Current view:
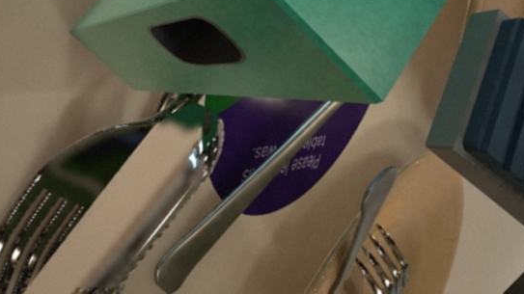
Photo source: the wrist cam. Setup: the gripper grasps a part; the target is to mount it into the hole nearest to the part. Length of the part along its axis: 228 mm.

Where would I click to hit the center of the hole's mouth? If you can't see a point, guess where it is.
[193, 43]
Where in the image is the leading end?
[210, 111]
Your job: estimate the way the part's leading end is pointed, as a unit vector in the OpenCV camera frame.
[0.64, -0.75, 0.17]
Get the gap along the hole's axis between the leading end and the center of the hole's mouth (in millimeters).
5.9
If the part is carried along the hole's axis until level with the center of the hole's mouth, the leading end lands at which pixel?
[232, 81]
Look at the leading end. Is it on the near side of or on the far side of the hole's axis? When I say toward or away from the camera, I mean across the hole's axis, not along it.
Far side
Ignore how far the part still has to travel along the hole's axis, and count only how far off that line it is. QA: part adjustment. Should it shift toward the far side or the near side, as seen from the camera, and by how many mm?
Near side, 3.2 mm
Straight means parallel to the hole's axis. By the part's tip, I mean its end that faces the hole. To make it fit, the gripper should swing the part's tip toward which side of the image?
Left
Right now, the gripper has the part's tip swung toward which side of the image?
Right
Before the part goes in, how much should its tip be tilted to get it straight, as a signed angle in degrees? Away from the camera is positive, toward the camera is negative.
+9°
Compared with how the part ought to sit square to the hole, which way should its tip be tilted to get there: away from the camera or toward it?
Away from the camera
